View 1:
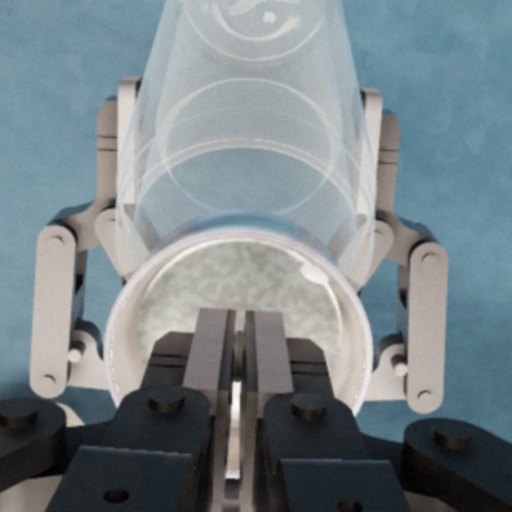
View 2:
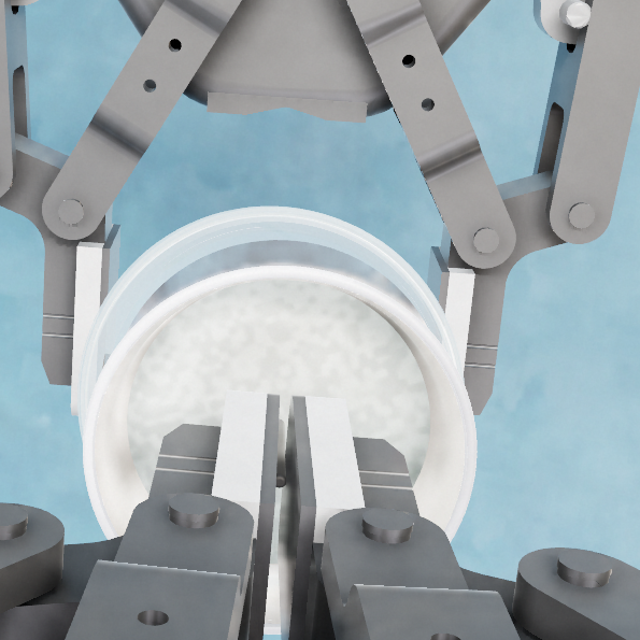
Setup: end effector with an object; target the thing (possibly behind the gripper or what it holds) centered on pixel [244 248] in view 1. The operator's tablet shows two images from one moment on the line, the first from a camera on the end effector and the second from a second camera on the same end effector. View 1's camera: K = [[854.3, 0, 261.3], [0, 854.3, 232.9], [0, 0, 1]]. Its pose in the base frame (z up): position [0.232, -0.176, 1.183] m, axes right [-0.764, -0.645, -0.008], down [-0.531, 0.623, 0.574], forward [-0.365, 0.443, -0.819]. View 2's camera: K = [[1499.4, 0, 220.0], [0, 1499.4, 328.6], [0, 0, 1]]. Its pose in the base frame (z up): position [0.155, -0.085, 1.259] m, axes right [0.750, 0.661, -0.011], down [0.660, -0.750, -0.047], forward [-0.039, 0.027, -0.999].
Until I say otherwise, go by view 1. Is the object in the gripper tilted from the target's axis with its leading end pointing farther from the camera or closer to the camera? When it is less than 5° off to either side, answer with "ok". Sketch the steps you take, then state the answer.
Leading end at (240, 317)
30 mm back along its center line: (237, 378)
If it were straight, that would be at (236, 424)
The difference has a component of 38.6 px closer to the camera
At about 3.89 px/mm, that's 38.6 / 3.89 = 9.9 mm
Its back end leans asin(9.9 / 30) = 19° that way, so its leading end points farther from the camera
=> Farther
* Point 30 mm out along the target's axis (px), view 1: (240, 333)
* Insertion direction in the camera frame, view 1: [0.01, -0.57, 0.82]
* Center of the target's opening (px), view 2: (272, 399)
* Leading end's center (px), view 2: (277, 401)
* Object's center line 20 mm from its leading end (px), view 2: (278, 452)
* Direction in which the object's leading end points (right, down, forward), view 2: [0.03, -0.29, 0.96]
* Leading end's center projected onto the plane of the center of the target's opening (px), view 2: (273, 401)
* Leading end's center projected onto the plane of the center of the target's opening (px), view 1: (243, 247)
